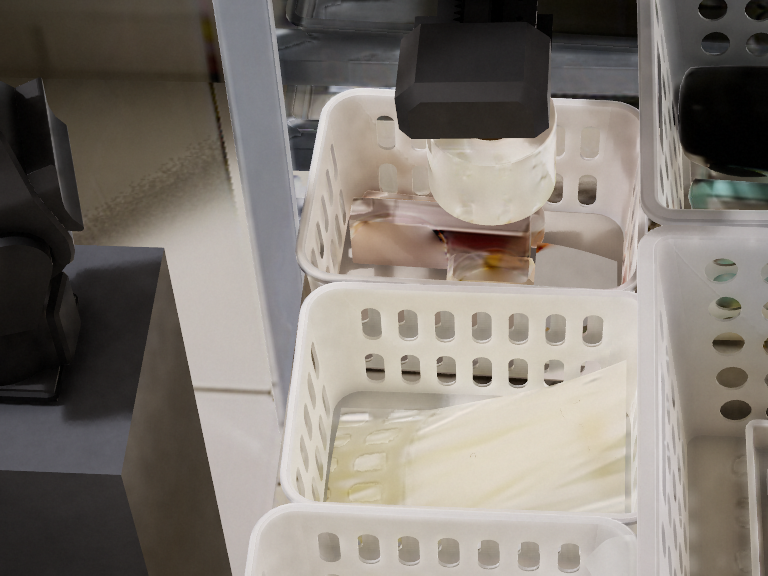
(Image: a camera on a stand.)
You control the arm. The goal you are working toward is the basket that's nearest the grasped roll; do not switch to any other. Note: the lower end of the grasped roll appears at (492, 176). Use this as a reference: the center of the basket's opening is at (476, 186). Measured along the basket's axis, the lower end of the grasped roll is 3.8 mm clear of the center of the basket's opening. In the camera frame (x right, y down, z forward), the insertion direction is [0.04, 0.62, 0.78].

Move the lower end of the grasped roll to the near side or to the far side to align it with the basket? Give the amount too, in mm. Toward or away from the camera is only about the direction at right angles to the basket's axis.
near side, 3.1 mm
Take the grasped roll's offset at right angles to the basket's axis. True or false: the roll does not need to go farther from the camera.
True
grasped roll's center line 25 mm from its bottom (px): (491, 140)
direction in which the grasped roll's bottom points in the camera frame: [0.06, 0.61, 0.79]
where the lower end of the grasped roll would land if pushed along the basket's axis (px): (492, 181)
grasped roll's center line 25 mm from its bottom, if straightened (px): (492, 140)
